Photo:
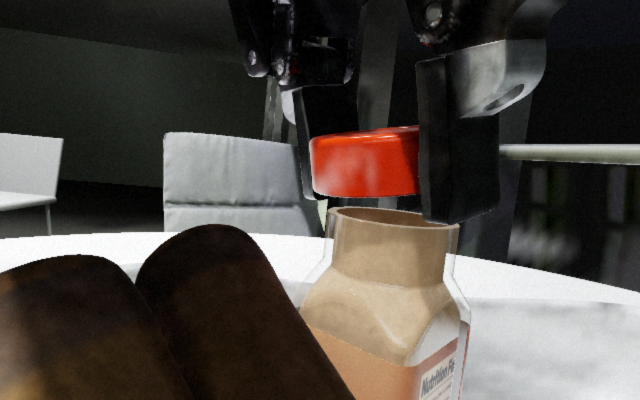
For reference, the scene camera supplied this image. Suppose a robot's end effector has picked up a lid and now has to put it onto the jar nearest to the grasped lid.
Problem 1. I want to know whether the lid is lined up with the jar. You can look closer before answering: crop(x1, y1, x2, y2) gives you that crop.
crop(220, 60, 500, 340)
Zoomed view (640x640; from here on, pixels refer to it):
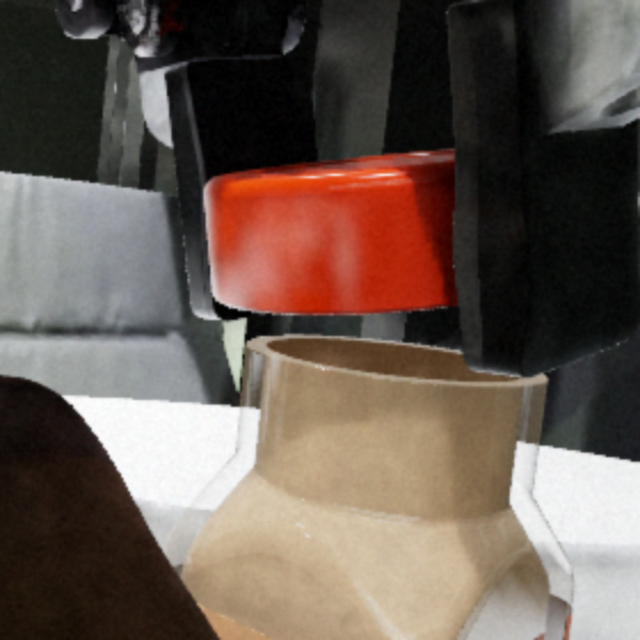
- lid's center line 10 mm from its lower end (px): (377, 202)
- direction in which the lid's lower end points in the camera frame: [0.10, 0.98, 0.19]

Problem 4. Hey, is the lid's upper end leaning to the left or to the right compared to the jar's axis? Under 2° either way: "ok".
left
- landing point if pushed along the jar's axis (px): (374, 353)
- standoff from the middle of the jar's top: 9.6 mm

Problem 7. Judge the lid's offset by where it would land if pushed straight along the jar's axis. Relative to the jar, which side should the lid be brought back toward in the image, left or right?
Right

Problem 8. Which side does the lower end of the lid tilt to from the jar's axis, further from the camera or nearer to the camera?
further
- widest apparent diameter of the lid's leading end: 353 px
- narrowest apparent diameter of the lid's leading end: 58 px

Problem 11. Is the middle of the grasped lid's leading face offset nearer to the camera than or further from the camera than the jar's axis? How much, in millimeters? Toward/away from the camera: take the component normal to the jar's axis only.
Unclear from this view: probably between 2.0 mm nearer and 8.0 mm further. I'd look again from closer, or from another side.
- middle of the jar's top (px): (392, 356)
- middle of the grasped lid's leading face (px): (382, 280)
